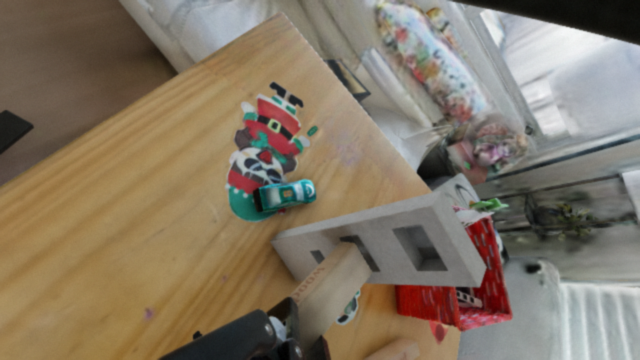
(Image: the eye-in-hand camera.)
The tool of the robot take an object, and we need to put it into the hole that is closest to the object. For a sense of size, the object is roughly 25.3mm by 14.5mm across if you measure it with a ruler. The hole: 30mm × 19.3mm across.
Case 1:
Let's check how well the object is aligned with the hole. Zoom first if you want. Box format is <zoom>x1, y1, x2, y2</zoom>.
<zoom>270, 180, 420, 330</zoom>
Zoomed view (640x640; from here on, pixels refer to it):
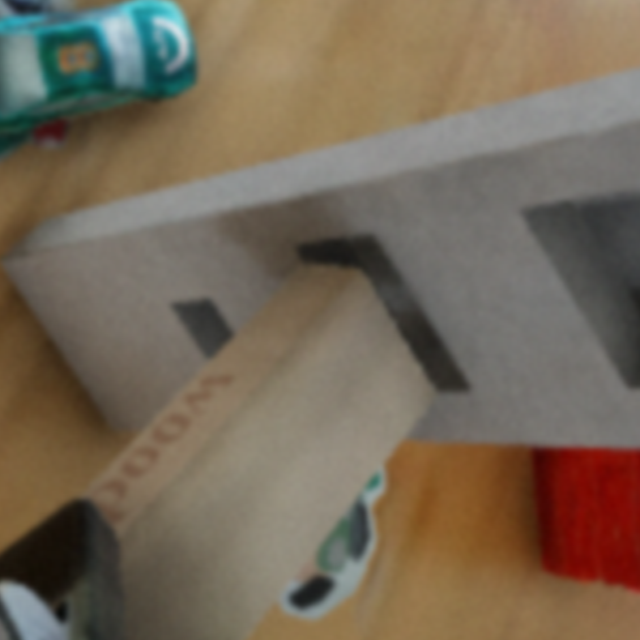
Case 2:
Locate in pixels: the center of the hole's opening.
(380, 316)
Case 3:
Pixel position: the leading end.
(370, 327)
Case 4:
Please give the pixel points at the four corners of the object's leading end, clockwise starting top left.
(303, 260), (363, 267), (439, 395), (376, 381)
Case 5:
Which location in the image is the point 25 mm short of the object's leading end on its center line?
(269, 443)
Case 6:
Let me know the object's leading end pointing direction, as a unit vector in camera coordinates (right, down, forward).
[0.66, -0.53, 0.53]
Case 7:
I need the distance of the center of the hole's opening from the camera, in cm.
19.3 cm
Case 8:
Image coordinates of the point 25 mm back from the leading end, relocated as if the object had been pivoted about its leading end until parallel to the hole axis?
(278, 439)
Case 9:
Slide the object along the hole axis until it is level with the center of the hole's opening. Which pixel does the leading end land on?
(379, 315)
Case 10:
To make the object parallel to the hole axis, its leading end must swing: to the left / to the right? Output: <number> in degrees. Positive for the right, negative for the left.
-1.6
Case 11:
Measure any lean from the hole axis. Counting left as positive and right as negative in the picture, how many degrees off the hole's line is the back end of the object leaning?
1.6°
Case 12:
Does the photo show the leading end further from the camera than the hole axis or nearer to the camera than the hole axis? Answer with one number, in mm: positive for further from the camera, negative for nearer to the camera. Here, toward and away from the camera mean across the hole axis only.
0
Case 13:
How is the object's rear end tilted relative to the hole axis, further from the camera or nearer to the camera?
Further
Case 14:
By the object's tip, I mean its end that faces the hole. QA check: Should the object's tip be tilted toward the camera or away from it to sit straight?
The tip should be tilted 7.2° away from the camera.
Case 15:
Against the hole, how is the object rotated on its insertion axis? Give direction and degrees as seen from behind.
Clockwise 5.9°
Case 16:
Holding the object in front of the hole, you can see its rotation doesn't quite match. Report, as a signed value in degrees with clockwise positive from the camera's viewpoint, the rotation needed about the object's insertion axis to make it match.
-5.9 degrees
